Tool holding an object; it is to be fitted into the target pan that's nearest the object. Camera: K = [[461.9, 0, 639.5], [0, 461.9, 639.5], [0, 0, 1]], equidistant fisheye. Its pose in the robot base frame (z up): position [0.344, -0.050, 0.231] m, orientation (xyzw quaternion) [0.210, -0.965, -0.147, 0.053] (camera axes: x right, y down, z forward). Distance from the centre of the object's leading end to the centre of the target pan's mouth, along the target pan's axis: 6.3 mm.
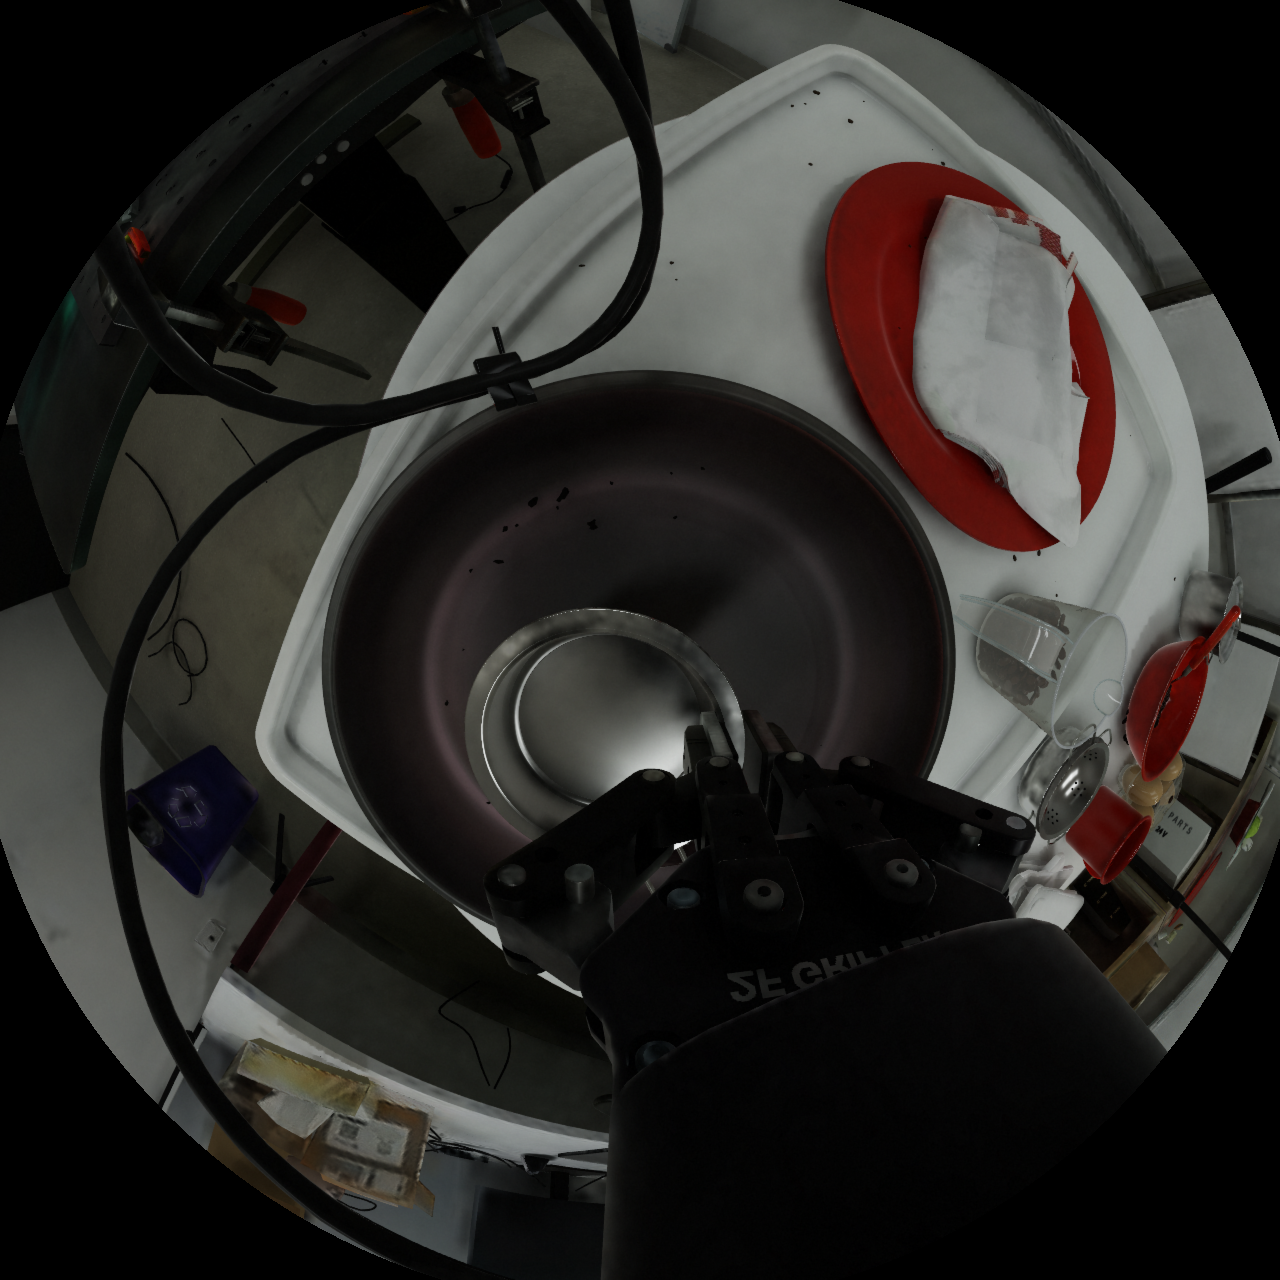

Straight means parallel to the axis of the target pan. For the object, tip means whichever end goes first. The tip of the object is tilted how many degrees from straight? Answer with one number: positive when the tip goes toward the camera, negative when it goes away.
-4.8°

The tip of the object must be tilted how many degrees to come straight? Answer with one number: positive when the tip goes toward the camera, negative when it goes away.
+4.8°

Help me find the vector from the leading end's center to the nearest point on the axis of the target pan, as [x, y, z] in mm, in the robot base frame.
[-23.6, 11.2, 0.0]

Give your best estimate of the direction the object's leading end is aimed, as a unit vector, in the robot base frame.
[-0.12, 0.04, -0.99]

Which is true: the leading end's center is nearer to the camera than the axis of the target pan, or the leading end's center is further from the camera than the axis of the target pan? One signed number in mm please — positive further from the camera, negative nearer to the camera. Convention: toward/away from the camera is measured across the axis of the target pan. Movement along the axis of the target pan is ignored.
-20.5

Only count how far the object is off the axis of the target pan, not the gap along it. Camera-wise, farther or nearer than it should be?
Nearer

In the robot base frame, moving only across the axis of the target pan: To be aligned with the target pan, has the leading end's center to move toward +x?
No

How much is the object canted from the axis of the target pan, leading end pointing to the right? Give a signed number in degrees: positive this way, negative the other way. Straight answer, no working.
5.1

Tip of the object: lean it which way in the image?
Left
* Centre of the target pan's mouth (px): [649, 757]
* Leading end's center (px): [608, 724]
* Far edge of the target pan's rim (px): [652, 952]
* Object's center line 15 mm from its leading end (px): [603, 740]
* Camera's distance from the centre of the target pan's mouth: 20.1 cm
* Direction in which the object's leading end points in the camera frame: [0.05, -0.23, 0.97]
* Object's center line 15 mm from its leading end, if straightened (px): [607, 743]
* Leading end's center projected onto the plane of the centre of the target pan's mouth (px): [608, 717]
